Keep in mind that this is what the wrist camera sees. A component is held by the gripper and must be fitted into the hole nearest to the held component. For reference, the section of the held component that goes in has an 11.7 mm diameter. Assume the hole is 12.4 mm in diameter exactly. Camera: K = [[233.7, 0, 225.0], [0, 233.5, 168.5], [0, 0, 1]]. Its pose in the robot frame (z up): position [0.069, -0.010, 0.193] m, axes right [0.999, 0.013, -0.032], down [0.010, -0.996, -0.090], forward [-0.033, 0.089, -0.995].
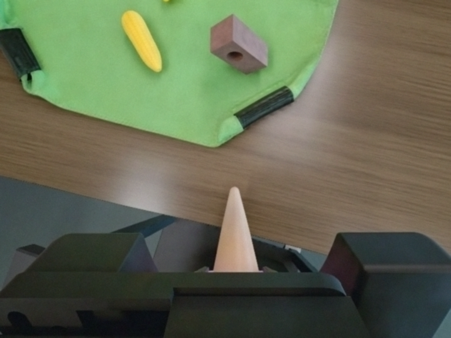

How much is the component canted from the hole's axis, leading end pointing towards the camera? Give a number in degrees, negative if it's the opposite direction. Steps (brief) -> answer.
If it were straight, the component would be seen about 89° from end-on
It's seen about 76° from end-on
Its rear end leans 89 - 76 = 13° nearer to the camera, so its leading end points further from the camera
Answer: -13
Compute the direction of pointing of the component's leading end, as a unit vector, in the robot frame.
[-0.02, 0.97, -0.23]
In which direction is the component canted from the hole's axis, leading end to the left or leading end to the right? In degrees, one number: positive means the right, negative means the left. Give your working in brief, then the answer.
Leading end at (234, 186)
50 mm back along its center line: (235, 264)
If it were straight, that would be at (233, 261)
The difference has a component of 1.6 px to the right
At about 1.54 px/mm, that's 1.6 / 1.54 = 1.0 mm
Its rear end leans asin(1.0 / 50) = 1° that way, so its leading end points to the left
Answer: -1
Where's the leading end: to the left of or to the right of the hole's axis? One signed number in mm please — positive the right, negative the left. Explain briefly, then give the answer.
Leading end at (234, 186), hole at (234, 56)
Gap along the axis ≈ 95.1 mm
Pushed straight in, it lands at (235, 56)
Its miss has a component of 0.9 px to the right
Scale that way ≈ 1.37 px/mm
Offset = 0.9 / 1.37 = 0.7 mm
Answer: 0.7
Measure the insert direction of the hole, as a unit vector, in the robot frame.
[0.00, 1.00, 0.00]
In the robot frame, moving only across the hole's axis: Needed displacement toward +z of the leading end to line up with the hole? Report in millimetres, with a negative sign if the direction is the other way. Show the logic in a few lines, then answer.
Move to the right ≈ -0.7 mm, along [1.00, 0.00, 0.00]
Move further from the camera ≈ 0.6 mm, along [0.00, 0.00, -1.00]
z: -0.7 × 0.0 + 0.6 × -1.0 = -0.6 mm
Answer: -0.6
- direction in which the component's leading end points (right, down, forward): [0.00, -0.95, 0.31]
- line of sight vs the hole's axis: 59°
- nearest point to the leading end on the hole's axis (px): (233, 186)
